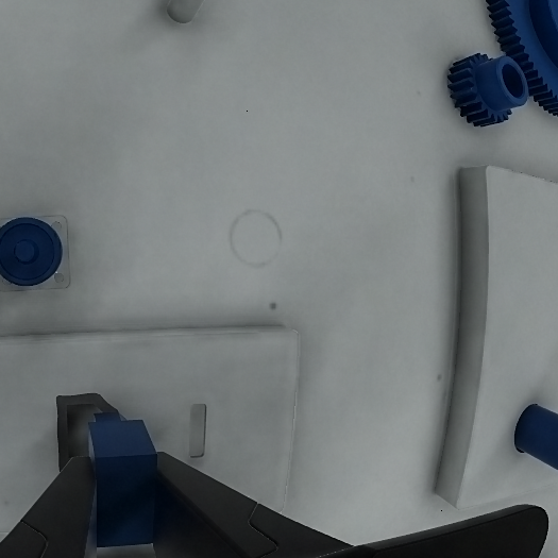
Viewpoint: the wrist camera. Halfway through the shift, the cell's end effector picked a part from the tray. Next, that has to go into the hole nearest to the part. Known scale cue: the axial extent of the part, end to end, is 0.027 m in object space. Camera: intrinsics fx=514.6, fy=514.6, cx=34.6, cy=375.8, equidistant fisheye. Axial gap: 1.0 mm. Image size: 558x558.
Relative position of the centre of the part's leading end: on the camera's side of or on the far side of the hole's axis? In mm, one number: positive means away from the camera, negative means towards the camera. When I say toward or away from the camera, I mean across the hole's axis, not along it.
1.9
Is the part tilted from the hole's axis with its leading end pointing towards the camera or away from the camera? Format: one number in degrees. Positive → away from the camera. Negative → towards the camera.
-5
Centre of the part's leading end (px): [110, 444]
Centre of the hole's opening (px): [88, 440]
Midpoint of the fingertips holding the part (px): [111, 477]
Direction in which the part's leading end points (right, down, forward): [0.02, -0.32, 0.95]
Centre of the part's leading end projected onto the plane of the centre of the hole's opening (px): [109, 442]
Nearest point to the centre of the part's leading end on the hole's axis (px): [88, 441]
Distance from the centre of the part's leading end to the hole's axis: 5.3 mm
